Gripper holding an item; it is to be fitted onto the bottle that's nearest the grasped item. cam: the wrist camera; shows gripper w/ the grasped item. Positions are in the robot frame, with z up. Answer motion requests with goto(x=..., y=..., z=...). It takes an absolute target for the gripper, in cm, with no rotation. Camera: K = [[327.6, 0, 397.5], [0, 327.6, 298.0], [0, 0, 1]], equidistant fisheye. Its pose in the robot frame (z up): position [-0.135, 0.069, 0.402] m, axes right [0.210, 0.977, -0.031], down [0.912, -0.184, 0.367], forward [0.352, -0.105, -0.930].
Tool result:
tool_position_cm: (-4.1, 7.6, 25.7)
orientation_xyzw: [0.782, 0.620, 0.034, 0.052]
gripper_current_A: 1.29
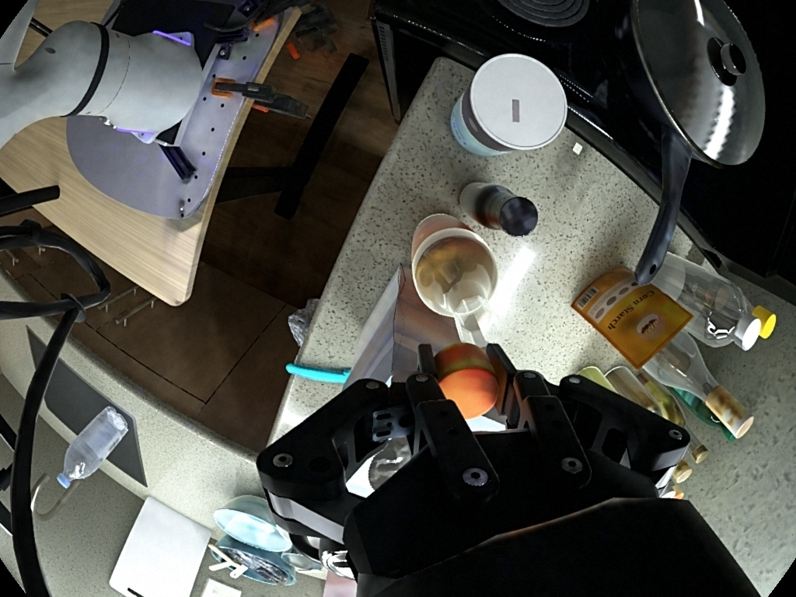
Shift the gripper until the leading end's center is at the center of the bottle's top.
goto(x=-4.8, y=9.2, z=23.4)

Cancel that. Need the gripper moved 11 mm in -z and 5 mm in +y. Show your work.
Now at (-4.1, 7.6, 25.7)
Move by (0.0, 0.5, -1.1)
x: -4.1 + 0.0 = -4.1
y: 7.6 + 0.5 = 8.1
z: 25.7 - 1.1 = 24.6
Final answer: goto(x=-4.1, y=8.1, z=24.6)
